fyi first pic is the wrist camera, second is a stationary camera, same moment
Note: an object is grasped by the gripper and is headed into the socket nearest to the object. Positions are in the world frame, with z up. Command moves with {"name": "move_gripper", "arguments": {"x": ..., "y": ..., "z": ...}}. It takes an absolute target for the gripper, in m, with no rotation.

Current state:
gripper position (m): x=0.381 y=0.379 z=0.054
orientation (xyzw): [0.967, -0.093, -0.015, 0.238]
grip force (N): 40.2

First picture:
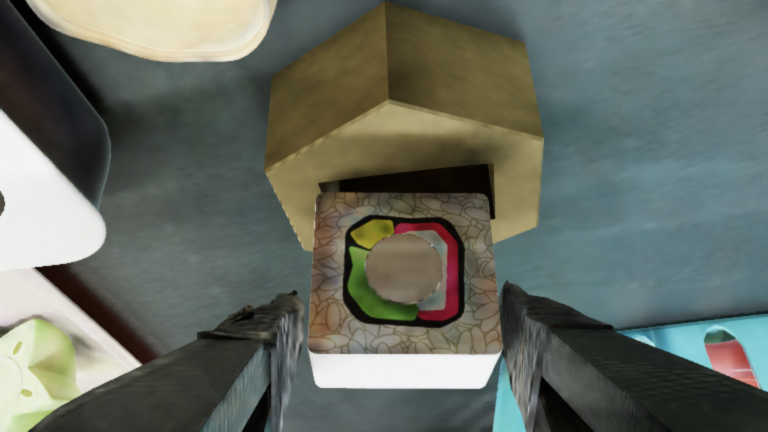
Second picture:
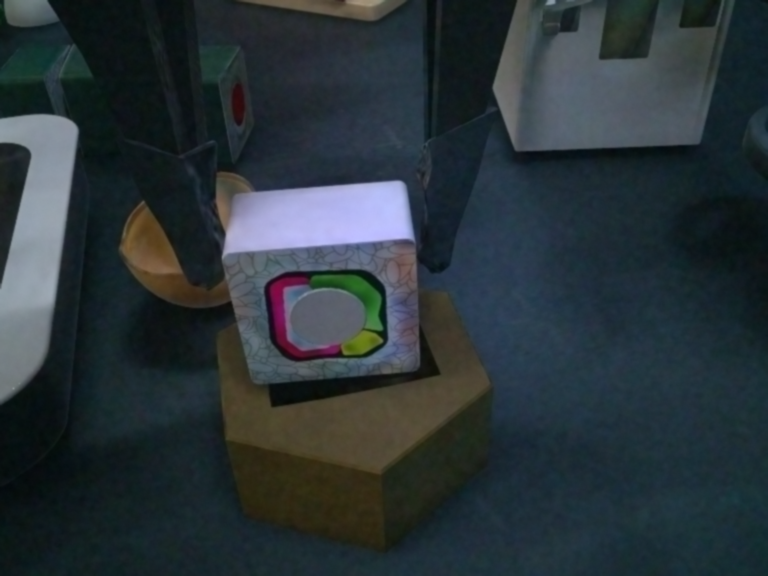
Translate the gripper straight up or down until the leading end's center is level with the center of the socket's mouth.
{"name": "move_gripper", "arguments": {"x": 0.381, "y": 0.379, "z": 0.050}}
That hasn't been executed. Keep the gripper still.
{"name": "move_gripper", "arguments": {"x": 0.381, "y": 0.379, "z": 0.054}}
